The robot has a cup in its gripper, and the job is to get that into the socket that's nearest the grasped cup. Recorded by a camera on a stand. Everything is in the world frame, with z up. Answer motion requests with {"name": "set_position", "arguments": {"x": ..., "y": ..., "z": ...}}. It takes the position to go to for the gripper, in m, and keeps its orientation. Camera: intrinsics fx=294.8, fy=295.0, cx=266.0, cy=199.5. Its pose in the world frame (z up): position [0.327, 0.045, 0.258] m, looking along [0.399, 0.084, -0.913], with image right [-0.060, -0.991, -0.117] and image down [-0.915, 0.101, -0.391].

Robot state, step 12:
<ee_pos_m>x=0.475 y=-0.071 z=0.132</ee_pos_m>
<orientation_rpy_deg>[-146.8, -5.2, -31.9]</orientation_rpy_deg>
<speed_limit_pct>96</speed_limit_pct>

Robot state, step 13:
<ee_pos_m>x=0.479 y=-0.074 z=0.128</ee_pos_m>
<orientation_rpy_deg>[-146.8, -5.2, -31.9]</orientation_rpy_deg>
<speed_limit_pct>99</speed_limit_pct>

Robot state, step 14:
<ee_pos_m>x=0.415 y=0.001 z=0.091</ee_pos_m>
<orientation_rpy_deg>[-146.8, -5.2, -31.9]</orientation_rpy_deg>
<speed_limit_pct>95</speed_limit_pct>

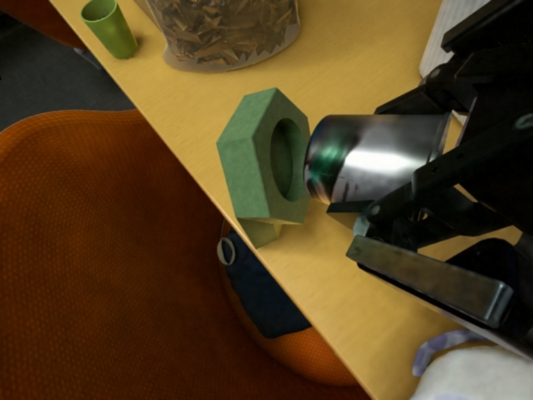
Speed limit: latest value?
95%
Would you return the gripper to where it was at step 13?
{"name": "set_position", "arguments": {"x": 0.479, "y": -0.074, "z": 0.128}}
